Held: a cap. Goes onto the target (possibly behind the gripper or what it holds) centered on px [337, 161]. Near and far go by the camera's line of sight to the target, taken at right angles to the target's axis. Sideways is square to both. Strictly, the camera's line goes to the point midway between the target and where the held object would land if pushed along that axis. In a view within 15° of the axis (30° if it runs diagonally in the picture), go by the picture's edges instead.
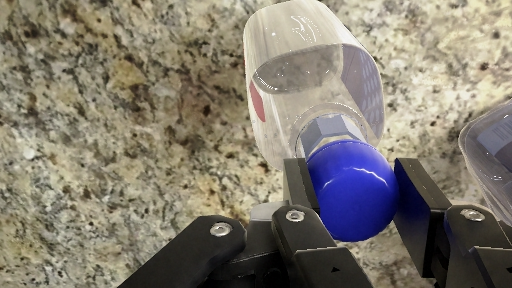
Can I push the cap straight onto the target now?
No. Swing the cap's rear end 2.2° to the far side, pivoting on its leading end. Move the cap 5 mm to the far side. Then guide it straight on.
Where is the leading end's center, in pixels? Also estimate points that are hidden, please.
(343, 178)
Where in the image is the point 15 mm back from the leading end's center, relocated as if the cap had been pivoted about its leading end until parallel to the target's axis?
(352, 201)
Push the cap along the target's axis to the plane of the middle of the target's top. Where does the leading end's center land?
(332, 150)
